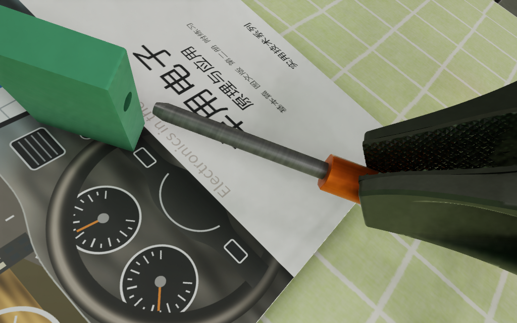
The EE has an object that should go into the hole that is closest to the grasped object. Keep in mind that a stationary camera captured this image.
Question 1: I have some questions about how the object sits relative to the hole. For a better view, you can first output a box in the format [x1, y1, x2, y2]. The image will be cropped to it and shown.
[100, 30, 260, 190]
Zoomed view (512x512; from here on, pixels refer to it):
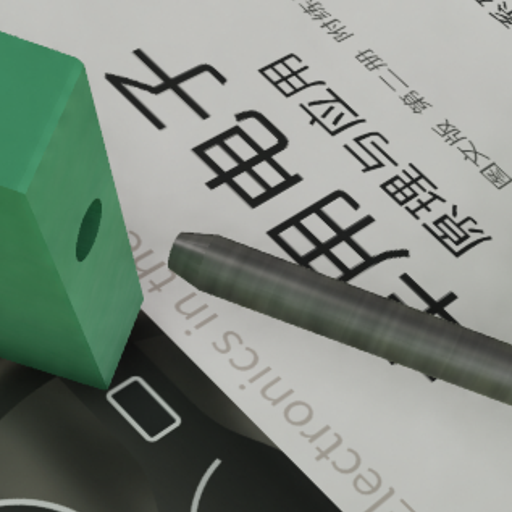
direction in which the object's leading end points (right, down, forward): [-0.94, -0.35, -0.07]

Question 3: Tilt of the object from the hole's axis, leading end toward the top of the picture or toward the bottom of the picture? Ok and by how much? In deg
2° up

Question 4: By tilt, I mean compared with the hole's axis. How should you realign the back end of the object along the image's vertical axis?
Tilt it up
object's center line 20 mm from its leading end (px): (361, 319)
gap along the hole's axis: 9.1 mm

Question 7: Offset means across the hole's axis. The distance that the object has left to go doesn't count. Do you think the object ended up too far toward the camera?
Yes
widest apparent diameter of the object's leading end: 48 px
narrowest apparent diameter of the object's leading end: 12 px
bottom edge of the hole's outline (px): (79, 261)
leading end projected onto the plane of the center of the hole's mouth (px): (87, 221)
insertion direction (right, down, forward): [-0.95, -0.30, -0.12]

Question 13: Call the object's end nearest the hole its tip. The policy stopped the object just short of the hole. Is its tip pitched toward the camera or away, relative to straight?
Its tip is pitched away from the camera.

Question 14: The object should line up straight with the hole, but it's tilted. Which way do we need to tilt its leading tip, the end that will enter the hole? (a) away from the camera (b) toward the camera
b
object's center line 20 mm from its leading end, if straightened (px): (364, 312)

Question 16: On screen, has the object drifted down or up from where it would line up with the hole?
Up

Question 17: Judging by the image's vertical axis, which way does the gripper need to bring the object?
Down
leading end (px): (175, 250)
